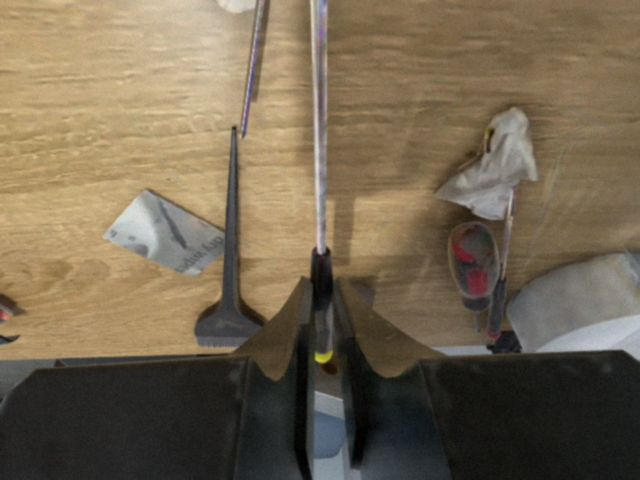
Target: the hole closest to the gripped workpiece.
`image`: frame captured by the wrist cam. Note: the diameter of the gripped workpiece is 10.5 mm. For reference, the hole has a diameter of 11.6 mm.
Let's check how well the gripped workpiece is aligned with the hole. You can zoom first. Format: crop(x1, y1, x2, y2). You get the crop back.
crop(270, 300, 370, 400)
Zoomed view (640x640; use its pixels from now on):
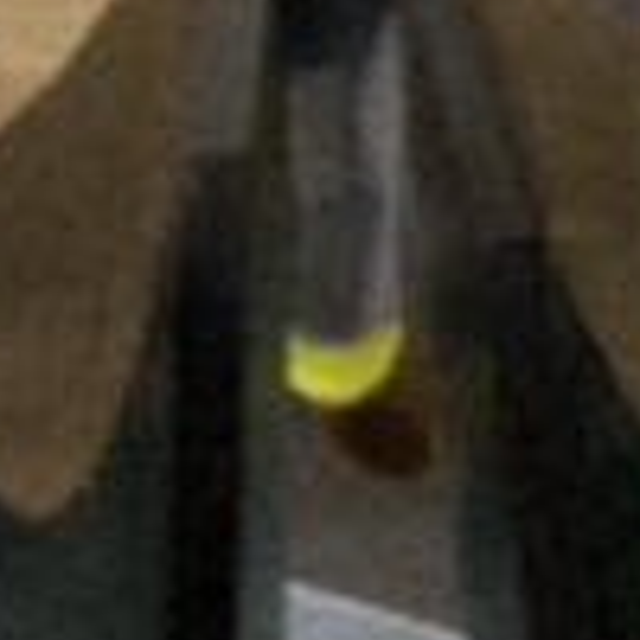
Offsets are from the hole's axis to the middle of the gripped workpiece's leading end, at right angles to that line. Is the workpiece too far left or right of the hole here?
left
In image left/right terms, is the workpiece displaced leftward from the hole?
Yes
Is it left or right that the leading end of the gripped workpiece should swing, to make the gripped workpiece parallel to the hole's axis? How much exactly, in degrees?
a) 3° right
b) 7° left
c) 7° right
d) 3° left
b
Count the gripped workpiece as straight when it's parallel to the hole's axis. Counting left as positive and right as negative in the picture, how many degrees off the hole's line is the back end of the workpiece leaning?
7°
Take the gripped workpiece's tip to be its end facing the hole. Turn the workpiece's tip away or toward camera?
toward
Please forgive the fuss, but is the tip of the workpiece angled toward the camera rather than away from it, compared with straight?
No
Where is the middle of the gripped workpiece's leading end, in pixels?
(334, 345)
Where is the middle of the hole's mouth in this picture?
(392, 407)
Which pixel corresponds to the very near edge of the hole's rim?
(369, 472)
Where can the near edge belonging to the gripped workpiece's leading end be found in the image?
(313, 403)
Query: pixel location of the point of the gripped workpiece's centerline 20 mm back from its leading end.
(333, 238)
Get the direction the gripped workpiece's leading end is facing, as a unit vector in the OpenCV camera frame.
[0.01, 0.64, 0.77]
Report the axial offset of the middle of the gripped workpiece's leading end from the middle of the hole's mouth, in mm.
8.3
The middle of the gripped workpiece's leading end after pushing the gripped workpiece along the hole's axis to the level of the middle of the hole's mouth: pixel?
(321, 385)
